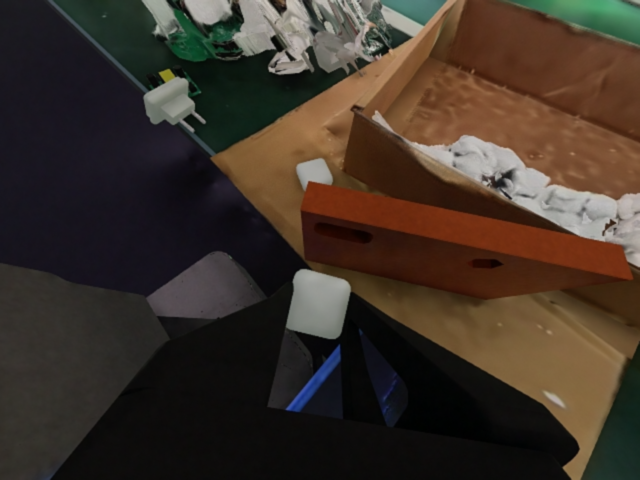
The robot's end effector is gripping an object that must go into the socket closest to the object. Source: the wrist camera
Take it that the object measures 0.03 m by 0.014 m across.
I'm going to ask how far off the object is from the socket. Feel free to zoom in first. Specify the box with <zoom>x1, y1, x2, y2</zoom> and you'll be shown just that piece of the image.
<zoom>230, 170, 430, 370</zoom>
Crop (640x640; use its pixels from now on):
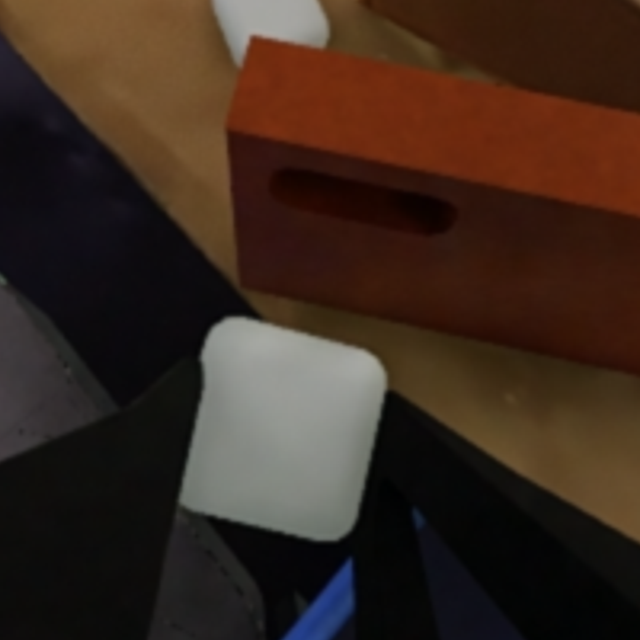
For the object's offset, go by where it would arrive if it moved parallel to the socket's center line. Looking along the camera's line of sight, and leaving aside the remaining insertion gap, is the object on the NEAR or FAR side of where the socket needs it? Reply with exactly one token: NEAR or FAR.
FAR
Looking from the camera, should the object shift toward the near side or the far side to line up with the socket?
Near side
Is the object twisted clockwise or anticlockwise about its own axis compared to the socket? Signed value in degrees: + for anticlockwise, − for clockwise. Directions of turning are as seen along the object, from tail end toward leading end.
-9
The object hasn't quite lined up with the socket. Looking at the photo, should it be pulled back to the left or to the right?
It should be pulled back to the right.
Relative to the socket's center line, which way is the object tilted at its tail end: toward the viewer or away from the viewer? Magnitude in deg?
11 degrees away
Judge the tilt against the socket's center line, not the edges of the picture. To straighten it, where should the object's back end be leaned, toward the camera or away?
It should be leaned toward the camera.
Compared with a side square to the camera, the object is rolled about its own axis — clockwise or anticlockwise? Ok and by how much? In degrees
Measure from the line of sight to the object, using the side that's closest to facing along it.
10 degrees clockwise
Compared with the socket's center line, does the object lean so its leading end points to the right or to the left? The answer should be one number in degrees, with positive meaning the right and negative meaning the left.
3
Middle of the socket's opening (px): (361, 203)
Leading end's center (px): (302, 333)
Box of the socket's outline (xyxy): [268, 167, 458, 235]
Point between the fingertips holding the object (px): (280, 407)
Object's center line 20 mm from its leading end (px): (271, 457)
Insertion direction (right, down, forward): [0.21, -0.90, 0.37]
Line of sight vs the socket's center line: 65 degrees
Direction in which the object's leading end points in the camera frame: [0.25, -0.95, 0.19]
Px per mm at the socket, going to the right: 5.8
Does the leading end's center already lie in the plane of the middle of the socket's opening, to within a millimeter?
No
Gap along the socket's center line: 23.6 mm
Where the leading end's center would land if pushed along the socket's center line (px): (329, 205)
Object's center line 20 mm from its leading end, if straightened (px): (276, 459)
